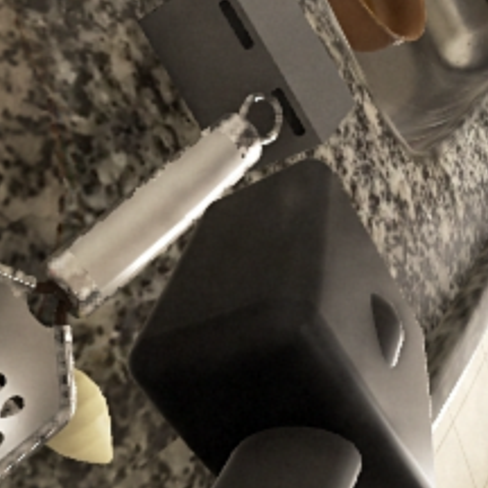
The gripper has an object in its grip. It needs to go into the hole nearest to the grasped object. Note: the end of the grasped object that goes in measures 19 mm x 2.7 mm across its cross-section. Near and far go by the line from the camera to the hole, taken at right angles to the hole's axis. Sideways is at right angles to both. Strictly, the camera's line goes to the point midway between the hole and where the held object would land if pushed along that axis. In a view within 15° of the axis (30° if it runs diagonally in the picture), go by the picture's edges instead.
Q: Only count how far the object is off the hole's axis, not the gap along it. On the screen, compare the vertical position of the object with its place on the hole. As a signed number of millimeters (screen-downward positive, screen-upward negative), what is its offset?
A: -5.7 mm
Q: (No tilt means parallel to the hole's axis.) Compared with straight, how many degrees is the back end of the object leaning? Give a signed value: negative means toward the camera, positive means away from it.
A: +8°
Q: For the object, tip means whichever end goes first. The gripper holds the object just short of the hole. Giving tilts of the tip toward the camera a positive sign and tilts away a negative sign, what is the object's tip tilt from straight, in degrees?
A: +8°
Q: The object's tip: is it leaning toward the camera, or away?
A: toward
